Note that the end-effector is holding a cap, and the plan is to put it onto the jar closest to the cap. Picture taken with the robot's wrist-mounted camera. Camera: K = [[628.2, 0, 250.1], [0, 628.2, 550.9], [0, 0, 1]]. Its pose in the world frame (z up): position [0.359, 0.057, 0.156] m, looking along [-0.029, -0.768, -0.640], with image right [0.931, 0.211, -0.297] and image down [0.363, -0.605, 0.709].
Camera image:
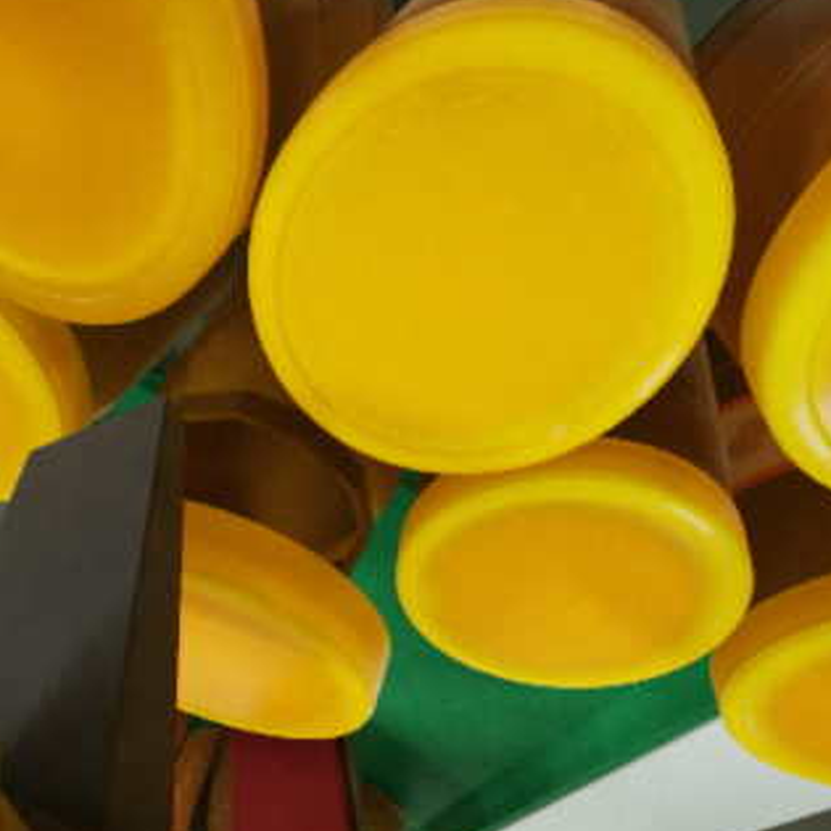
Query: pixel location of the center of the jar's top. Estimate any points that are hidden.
(239, 519)
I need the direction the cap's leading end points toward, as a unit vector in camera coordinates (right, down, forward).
[0.32, -0.79, 0.51]
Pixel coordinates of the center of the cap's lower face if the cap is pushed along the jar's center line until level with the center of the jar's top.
(261, 506)
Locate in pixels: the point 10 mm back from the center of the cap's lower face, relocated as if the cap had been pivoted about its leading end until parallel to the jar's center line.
(196, 657)
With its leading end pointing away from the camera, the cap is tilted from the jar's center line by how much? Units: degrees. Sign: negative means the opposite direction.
-9
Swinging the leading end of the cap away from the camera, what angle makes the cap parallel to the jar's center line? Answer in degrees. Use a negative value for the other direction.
+9
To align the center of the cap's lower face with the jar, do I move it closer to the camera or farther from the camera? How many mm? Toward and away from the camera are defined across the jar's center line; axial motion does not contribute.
Farther, 6.1 mm
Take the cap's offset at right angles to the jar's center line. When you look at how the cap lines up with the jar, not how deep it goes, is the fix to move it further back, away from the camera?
Yes
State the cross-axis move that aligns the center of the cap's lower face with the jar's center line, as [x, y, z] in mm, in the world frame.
[-3.5, -5.9, 0.0]
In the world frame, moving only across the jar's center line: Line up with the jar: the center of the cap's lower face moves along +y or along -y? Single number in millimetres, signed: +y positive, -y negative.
-5.9
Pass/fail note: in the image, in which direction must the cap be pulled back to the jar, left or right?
Left
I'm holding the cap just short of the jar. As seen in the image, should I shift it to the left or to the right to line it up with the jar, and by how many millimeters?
To the left, 3.0 mm
